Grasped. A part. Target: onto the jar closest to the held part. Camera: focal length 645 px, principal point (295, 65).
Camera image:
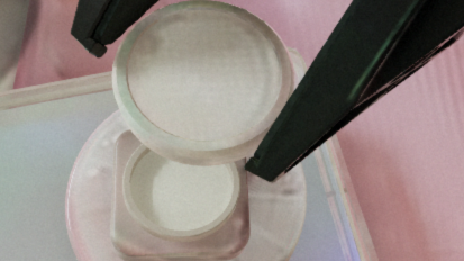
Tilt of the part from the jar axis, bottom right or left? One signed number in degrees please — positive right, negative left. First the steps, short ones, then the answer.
Bottom at (205, 86)
10 mm back along its center line: (204, 61)
If it were straight, that would be at (208, 58)
The difference has a component of 3.5 px left
At about 6.05 px/mm, that's 3.5 / 6.05 = 0.6 mm
Its top leans asin(0.6 / 10) = 3° that way, so its bottom points right
So: 3

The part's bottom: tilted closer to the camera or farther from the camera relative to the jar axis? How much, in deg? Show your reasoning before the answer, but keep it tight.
If it were straight, the part would be seen about 28° from end-on
It's seen about 24° from end-on
Its top leans 28 - 24 = 4° closer to the camera, so its bottom points farther from the camera
So: Farther, 4°

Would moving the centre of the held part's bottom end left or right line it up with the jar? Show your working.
Bottom at (205, 86), jar at (181, 182)
Gap along the axis ≈ 36.2 mm
Pushed straight on, it lands at (196, 160)
Its miss has a component of 13.1 px right
Scale that way ≈ 4.48 px/mm
Offset = 13.1 / 4.48 = 2.9 mm
So: Left

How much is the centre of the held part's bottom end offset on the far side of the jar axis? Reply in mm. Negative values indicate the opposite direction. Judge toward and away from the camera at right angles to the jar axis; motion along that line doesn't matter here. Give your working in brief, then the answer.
Bottom at (205, 86), jar at (181, 182)
Gap along the axis ≈ 36.2 mm
Pushed straight on, it lands at (196, 160)
Its miss has a component of 22.7 px farther from the camera
Scale that way ≈ 4.22 px/mm
Offset = 22.7 / 4.22 = 5.4 mm
So: 5.4

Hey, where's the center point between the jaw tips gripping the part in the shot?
(165, 112)

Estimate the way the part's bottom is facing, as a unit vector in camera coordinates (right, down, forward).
[-0.11, 0.43, 0.89]

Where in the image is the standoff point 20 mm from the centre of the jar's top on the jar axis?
(183, 147)

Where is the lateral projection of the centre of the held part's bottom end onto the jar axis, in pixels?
(186, 111)
